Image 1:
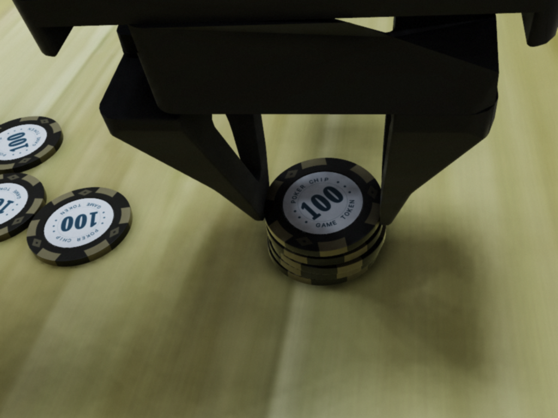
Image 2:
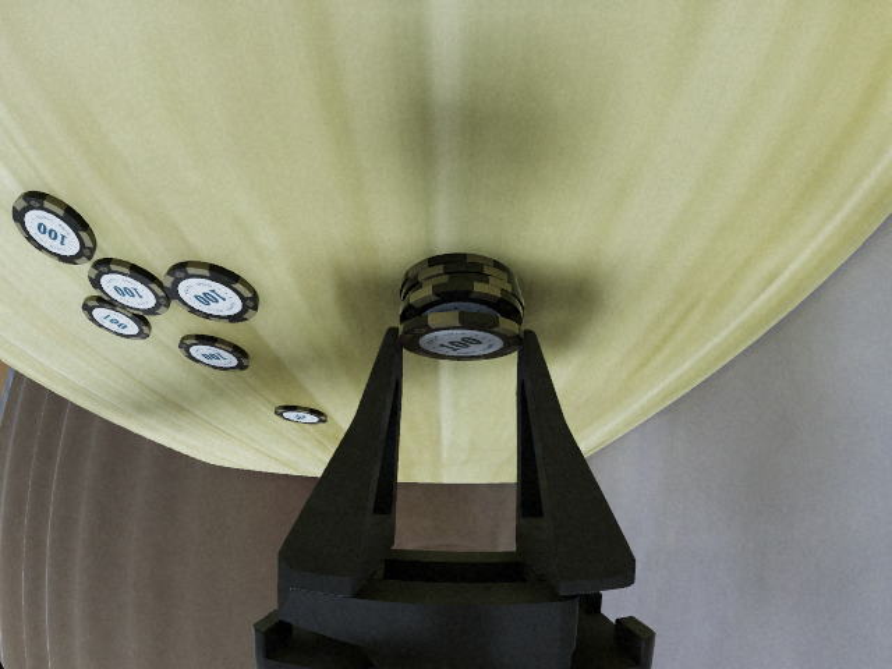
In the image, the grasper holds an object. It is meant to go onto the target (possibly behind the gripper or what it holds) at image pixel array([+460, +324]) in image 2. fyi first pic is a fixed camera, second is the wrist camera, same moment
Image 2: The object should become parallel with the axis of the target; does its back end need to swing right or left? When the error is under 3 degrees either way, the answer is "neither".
neither
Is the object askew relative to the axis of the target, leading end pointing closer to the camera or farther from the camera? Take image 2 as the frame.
closer
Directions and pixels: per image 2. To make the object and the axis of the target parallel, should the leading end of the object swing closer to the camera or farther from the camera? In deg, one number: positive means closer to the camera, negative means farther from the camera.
-8
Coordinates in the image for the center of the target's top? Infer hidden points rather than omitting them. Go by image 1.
(323, 214)
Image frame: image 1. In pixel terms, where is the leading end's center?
(323, 207)
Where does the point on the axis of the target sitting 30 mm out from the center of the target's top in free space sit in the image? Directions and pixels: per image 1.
(319, 145)
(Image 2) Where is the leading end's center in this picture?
(461, 334)
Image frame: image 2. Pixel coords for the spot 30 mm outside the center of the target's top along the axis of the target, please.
(460, 413)
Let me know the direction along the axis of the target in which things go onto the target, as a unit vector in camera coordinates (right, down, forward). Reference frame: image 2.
[0.01, -0.89, 0.45]
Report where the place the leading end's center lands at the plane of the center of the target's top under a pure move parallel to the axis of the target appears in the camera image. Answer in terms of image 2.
(461, 324)
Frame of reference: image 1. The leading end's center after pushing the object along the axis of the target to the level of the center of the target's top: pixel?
(323, 215)
